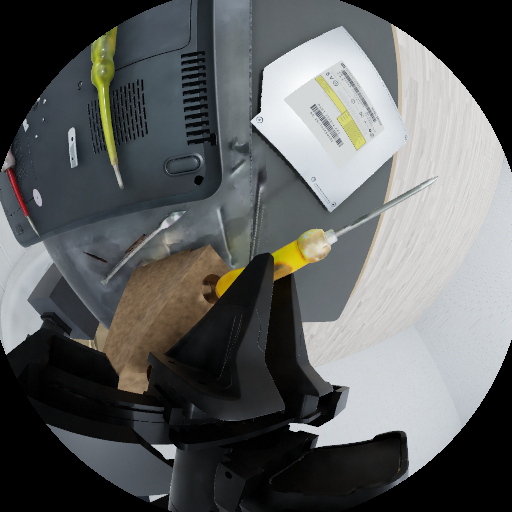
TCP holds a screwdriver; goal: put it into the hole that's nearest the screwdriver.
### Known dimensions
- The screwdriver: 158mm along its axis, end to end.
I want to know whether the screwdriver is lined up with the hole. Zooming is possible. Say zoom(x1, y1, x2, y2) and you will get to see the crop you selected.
zoom(180, 180, 340, 340)
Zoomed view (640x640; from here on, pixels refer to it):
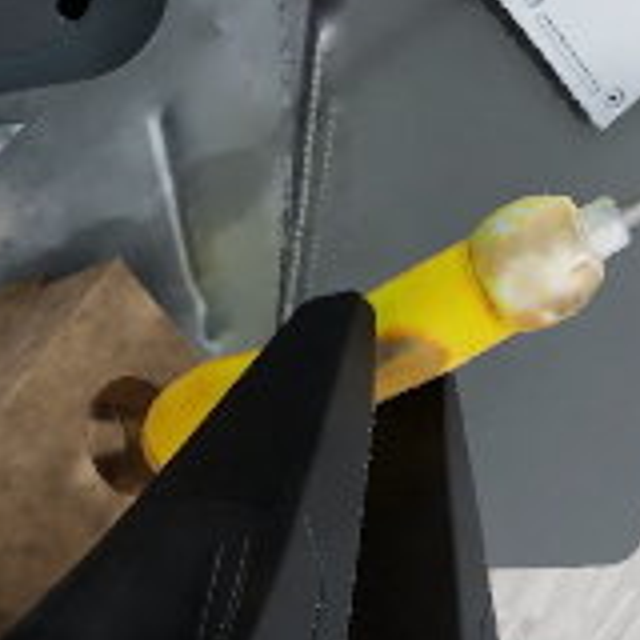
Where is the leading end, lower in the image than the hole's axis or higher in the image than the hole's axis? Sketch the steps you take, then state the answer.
Leading end at [166, 451], hole at [137, 436]
Gap along the axis ≈ 6.9 mm
Pushed straight in, it lands at [142, 452]
Its miss has a component of 17.0 px down in the image
Scale that way ≈ 5.34 px/mm
Offset = 17.0 / 5.34 = 3.2 mm
Final answer: lower
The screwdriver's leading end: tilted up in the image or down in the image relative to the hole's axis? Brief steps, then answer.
Leading end at [166, 451]
50 mm back along its center line: [397, 336]
If it were straight, that would be at [402, 430]
The difference has a component of 95.2 px up in the image
At about 7.12 px/mm, that's 95.2 / 7.12 = 13.4 mm
Its tail end leans asin(13.4 / 50) = 16° that way, so its leading end points down in the image
Final answer: down
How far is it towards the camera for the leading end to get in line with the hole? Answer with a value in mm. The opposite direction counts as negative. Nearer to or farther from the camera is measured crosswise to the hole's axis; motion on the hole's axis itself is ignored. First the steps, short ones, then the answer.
Leading end at [166, 451], hole at [137, 436]
Gap along the axis ≈ 6.9 mm
Pushed straight in, it lands at [142, 452]
Its miss has a component of 3.6 px farther from the camera
Scale that way ≈ 4.22 px/mm
Offset = 3.6 / 4.22 = 0.9 mm
Final answer: 0.9
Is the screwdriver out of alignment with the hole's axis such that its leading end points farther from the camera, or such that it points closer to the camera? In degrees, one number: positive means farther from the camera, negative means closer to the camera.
-6
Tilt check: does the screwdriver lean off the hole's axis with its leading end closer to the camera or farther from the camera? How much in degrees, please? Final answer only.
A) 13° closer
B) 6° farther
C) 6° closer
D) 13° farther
C
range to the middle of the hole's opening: 14.0 cm
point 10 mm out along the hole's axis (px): [171, 432]
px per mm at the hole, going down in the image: 5.4
